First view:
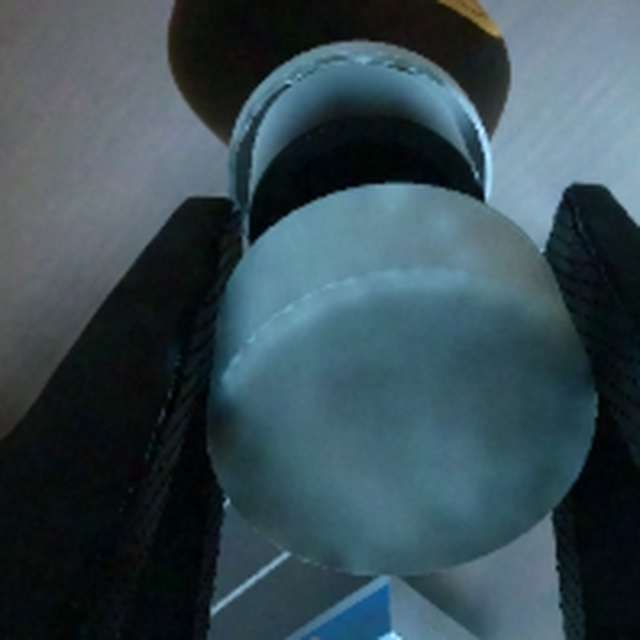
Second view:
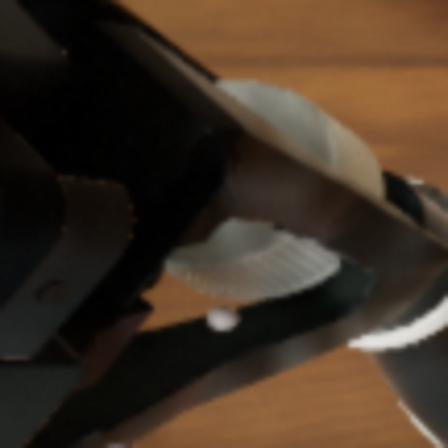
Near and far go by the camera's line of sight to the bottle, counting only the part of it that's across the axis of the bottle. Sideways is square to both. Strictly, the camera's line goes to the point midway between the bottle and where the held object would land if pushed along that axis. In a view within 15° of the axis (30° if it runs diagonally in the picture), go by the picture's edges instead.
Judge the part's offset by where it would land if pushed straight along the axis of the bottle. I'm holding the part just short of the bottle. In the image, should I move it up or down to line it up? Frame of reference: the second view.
up

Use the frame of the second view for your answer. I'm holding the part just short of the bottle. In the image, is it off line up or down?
down

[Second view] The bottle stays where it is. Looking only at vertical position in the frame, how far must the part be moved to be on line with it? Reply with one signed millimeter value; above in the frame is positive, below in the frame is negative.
+2.3 mm
